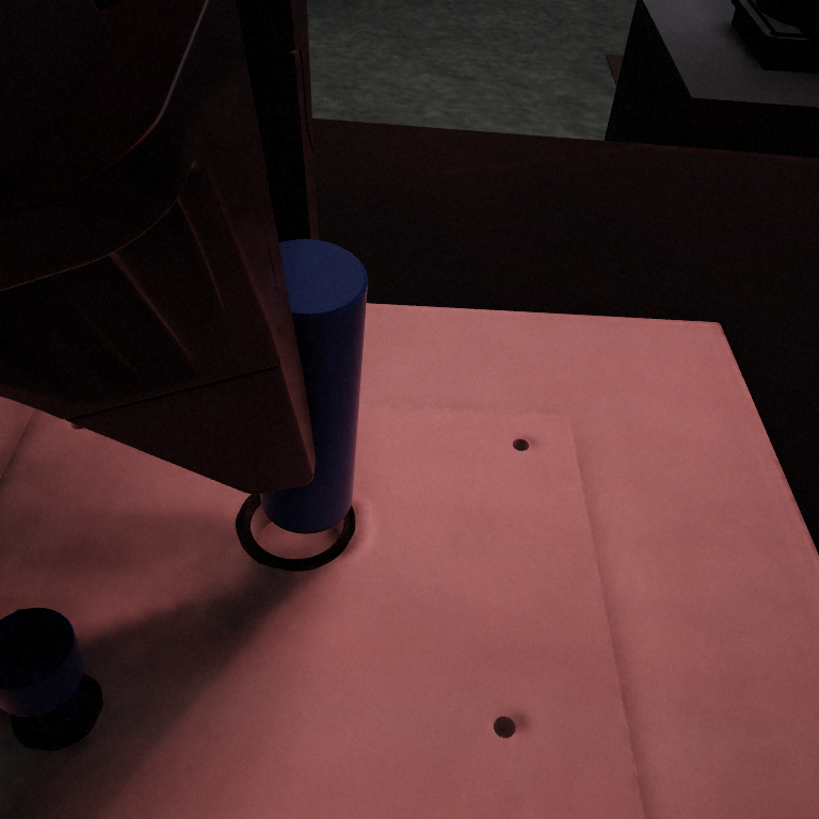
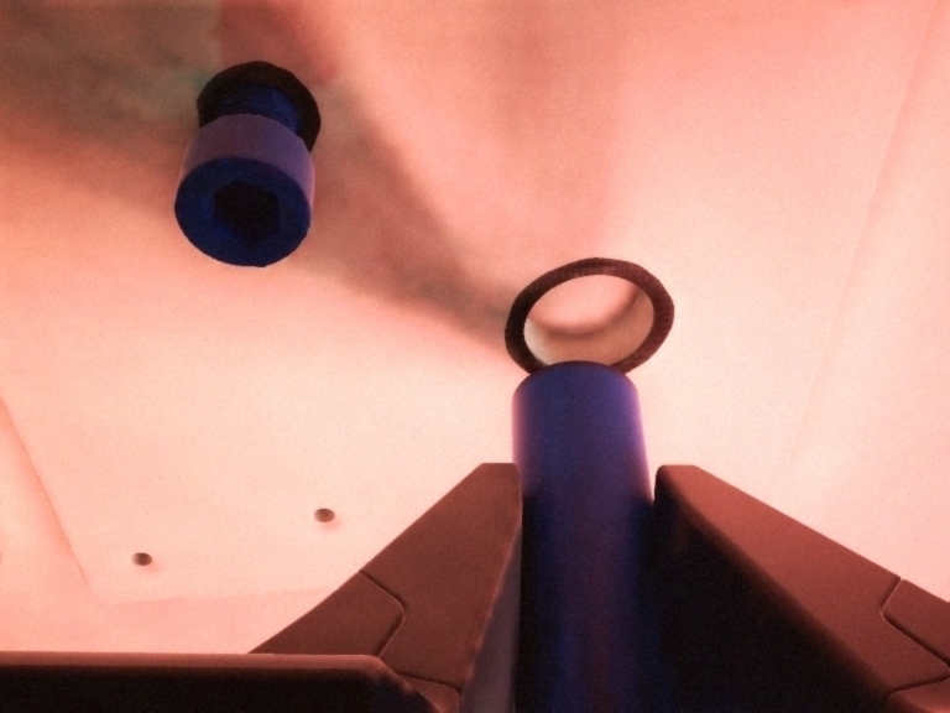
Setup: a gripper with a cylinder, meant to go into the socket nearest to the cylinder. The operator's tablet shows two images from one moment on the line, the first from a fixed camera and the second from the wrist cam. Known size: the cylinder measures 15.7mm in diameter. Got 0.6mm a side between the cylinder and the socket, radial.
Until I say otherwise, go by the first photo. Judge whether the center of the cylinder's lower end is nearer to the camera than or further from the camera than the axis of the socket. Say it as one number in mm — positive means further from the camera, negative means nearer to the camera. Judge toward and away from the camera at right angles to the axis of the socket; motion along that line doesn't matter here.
-4
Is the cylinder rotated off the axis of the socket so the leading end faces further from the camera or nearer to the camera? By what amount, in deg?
6° further
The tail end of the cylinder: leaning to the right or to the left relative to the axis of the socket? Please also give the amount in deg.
1° right
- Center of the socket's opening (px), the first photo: (297, 521)
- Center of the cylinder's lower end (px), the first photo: (306, 496)
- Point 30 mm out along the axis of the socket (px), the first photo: (291, 402)
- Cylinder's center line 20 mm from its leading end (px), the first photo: (306, 421)
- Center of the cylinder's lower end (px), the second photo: (574, 402)
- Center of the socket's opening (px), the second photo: (589, 326)
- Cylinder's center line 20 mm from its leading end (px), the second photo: (584, 537)
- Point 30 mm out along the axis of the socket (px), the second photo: (634, 509)
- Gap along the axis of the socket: 11 mm
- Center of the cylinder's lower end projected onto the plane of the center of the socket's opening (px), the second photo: (561, 341)
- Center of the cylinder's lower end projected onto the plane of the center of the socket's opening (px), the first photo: (308, 537)
